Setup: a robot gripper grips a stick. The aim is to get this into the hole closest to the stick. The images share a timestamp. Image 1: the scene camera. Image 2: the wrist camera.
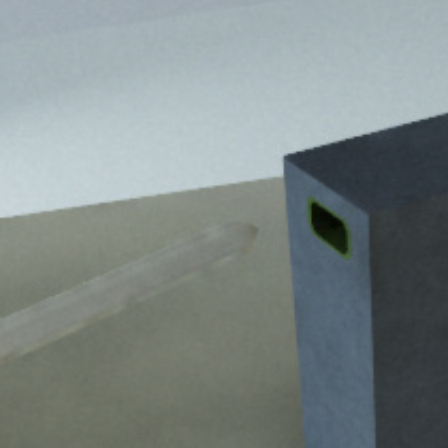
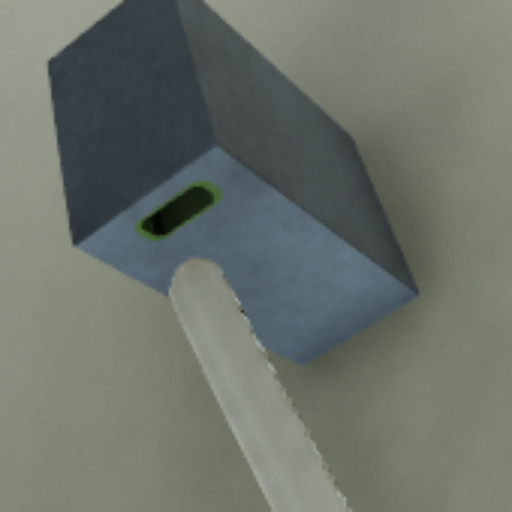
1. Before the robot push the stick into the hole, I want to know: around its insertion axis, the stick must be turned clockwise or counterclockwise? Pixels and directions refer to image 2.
Counterclockwise

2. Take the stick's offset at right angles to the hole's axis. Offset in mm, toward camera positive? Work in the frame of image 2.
3.2 mm

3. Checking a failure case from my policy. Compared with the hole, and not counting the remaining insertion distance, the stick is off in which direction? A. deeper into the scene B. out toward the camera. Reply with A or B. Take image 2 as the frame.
B

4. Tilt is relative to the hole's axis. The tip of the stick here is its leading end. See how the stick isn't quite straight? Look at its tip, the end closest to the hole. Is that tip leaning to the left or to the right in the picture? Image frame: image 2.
Left
